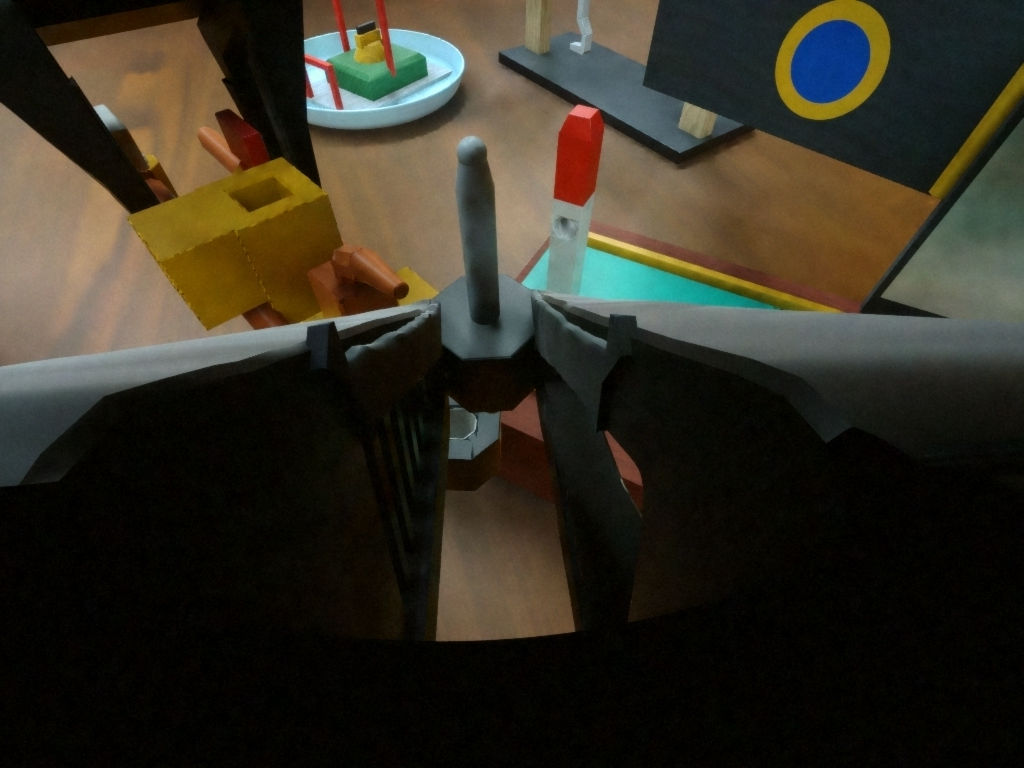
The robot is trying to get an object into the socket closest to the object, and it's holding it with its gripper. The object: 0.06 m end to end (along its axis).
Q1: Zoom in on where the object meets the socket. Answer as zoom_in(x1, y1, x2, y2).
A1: zoom_in(410, 280, 600, 470)
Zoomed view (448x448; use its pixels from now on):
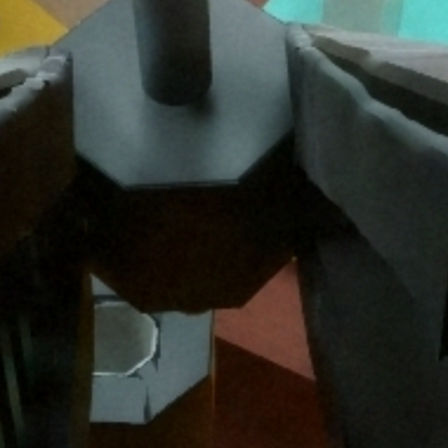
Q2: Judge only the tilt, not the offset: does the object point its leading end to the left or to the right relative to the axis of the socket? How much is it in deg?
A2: right, 1 degree
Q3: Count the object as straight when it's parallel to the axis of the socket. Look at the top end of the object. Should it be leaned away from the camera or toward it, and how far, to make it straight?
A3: Away from the camera, 4 degrees
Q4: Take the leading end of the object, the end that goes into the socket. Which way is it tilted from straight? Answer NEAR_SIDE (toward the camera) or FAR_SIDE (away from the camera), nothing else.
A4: FAR_SIDE
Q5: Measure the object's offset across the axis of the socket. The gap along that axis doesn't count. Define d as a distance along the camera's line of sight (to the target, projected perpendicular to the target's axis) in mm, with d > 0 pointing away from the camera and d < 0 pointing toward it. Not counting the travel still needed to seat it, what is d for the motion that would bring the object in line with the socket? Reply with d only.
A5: 3.0
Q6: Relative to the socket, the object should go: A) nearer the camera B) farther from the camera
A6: B
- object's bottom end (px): [194, 294]
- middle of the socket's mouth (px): [113, 335]
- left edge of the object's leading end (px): [162, 297]
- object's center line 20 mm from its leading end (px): [183, 163]
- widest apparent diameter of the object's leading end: 63 px
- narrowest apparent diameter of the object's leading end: 54 px
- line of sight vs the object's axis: 31 degrees
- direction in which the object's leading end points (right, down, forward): [0.01, 0.54, 0.84]
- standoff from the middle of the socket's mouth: 10.2 mm
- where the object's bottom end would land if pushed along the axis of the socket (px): [196, 353]
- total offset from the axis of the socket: 8.6 mm
